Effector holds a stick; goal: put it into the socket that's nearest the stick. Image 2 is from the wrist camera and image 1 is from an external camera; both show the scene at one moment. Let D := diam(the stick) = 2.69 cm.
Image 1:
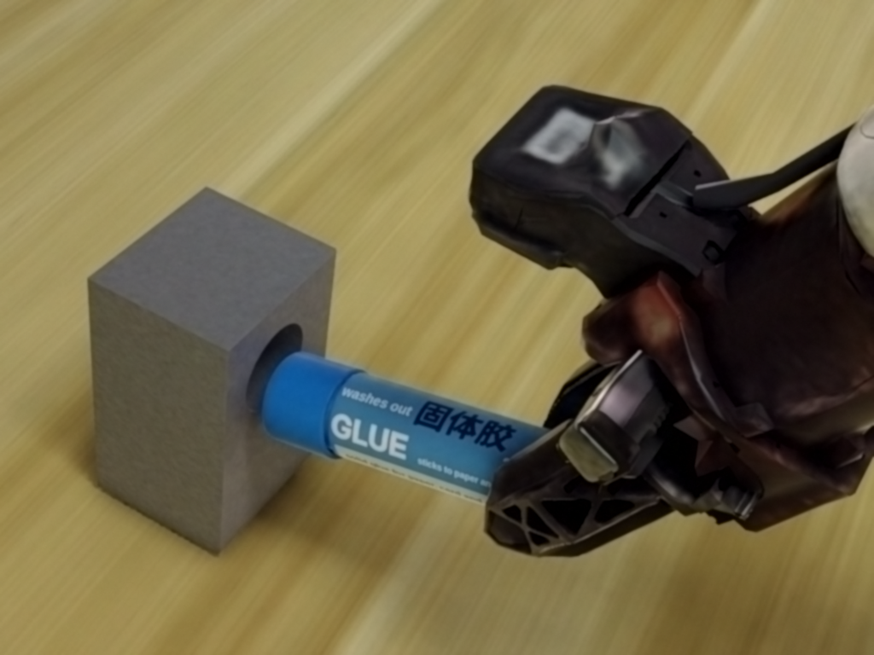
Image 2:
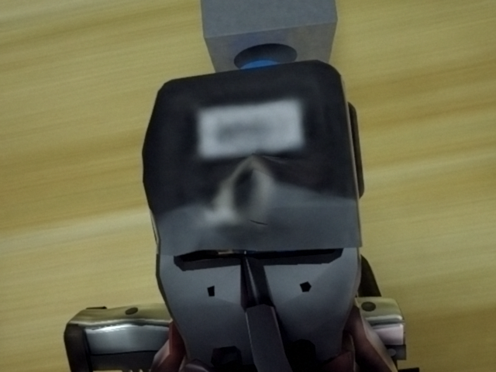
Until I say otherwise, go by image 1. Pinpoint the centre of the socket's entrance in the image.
(274, 367)

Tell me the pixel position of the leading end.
(289, 395)

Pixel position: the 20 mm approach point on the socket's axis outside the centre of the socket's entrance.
(333, 398)

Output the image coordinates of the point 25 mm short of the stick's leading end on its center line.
(361, 418)

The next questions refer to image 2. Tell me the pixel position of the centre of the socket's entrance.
(265, 59)

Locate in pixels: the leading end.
(262, 79)

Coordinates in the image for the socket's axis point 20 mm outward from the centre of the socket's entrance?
(270, 101)

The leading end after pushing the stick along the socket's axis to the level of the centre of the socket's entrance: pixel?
(260, 64)

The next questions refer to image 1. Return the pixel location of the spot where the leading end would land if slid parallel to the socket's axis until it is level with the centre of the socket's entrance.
(269, 384)

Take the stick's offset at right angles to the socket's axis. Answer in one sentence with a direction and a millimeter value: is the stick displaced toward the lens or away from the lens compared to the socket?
It is displaced 2 mm away from the lens.

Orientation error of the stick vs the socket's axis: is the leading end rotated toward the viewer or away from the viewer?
away

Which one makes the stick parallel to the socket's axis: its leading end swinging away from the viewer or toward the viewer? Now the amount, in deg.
12 degrees toward

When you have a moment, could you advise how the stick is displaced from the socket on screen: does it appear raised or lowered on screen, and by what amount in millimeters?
Lowered, 5 mm

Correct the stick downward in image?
No
